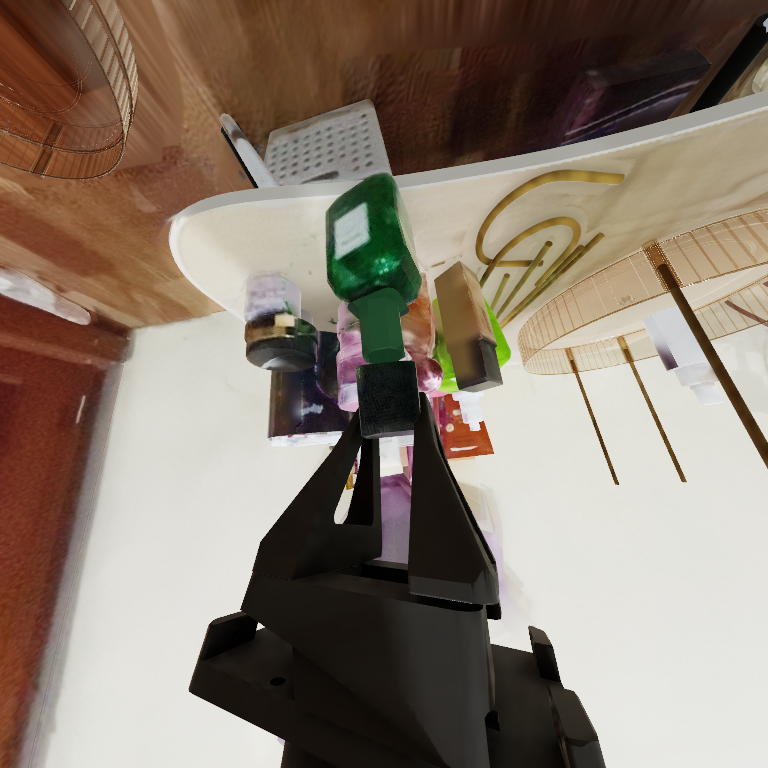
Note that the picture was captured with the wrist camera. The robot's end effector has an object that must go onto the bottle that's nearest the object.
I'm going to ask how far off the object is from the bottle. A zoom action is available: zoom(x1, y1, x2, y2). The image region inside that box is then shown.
zoom(340, 310, 480, 450)
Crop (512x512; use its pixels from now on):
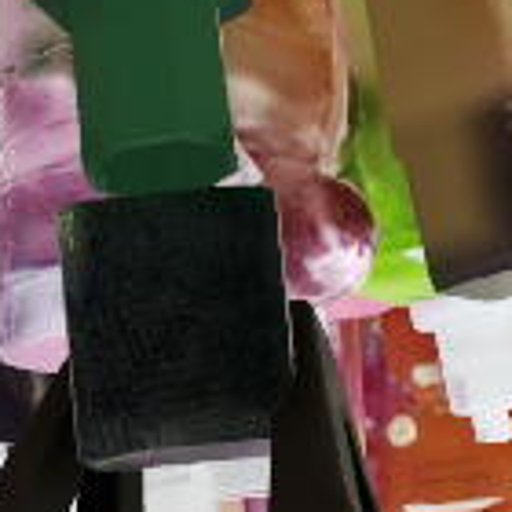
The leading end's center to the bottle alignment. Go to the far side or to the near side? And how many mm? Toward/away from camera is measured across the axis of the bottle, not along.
0.1 mm to the far side
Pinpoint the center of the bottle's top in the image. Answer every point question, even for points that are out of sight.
[162, 171]
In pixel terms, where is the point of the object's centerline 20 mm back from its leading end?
[182, 366]
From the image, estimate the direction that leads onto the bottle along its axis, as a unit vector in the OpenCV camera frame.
[-0.10, -0.95, 0.29]
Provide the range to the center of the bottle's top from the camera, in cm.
12.5 cm
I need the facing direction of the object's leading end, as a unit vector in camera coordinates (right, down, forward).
[-0.09, -0.95, 0.30]
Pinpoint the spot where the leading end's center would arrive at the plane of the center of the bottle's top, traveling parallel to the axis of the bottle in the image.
[163, 170]
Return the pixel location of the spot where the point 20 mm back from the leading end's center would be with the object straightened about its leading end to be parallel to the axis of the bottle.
[184, 367]
